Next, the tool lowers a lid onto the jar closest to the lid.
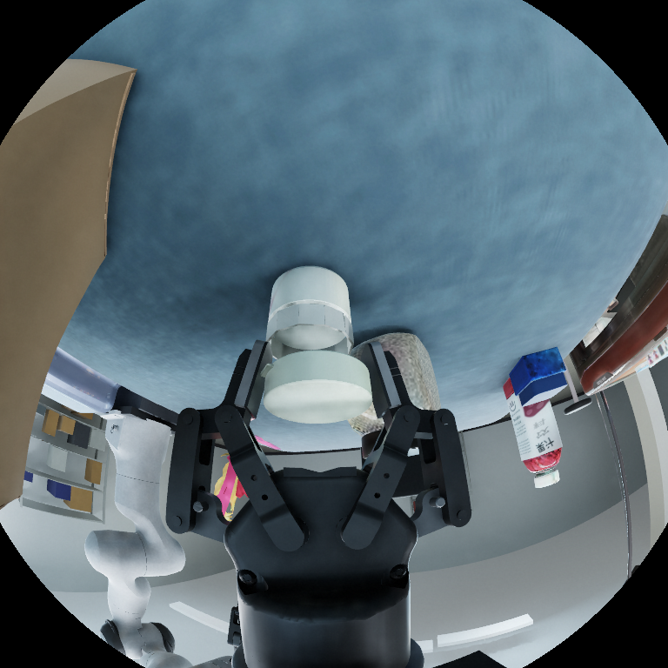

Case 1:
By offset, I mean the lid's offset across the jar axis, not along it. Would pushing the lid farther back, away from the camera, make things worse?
No

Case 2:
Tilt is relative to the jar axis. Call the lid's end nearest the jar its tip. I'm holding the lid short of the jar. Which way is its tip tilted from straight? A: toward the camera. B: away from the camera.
B

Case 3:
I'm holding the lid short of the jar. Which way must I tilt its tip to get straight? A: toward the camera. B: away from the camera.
A

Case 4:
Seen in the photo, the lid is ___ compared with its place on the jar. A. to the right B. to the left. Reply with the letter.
A
